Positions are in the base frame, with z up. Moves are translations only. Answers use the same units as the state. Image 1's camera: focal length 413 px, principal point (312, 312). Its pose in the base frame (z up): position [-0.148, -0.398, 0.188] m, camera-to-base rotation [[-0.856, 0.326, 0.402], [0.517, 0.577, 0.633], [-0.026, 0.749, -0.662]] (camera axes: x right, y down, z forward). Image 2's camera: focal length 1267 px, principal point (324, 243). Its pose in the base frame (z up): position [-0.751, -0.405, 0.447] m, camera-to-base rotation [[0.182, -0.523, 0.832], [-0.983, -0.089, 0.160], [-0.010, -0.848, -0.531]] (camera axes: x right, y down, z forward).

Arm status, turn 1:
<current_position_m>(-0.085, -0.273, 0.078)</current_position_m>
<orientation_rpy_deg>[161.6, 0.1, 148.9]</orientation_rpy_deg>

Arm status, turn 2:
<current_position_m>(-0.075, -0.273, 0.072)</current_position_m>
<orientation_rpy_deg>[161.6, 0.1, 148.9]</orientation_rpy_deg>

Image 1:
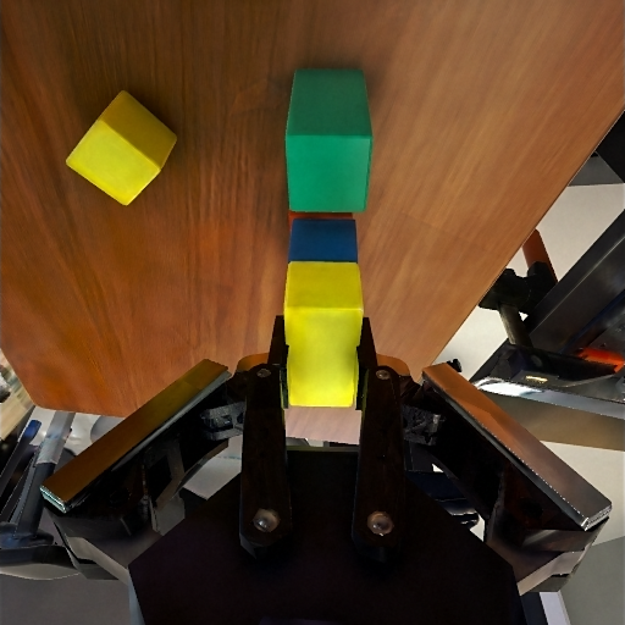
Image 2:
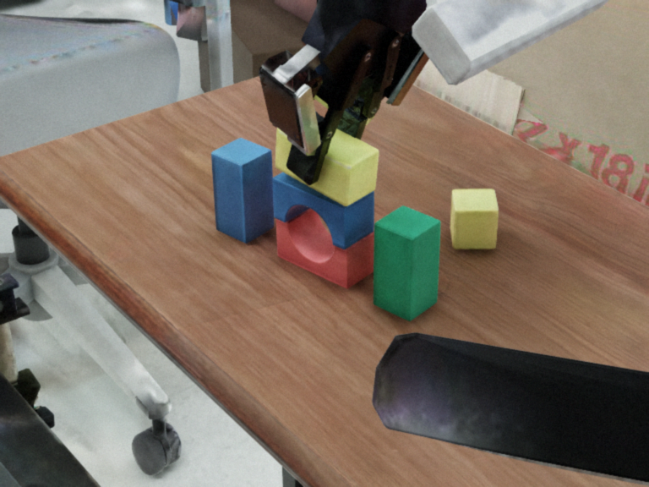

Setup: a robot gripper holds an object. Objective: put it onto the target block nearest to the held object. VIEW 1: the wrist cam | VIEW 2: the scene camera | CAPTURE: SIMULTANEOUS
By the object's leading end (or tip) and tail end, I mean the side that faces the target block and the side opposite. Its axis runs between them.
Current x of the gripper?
-0.075 m
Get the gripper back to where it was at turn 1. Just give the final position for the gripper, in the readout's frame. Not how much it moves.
(-0.085, -0.273, 0.078)
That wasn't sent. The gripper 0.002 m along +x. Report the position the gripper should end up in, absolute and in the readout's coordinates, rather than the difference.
(-0.073, -0.273, 0.072)
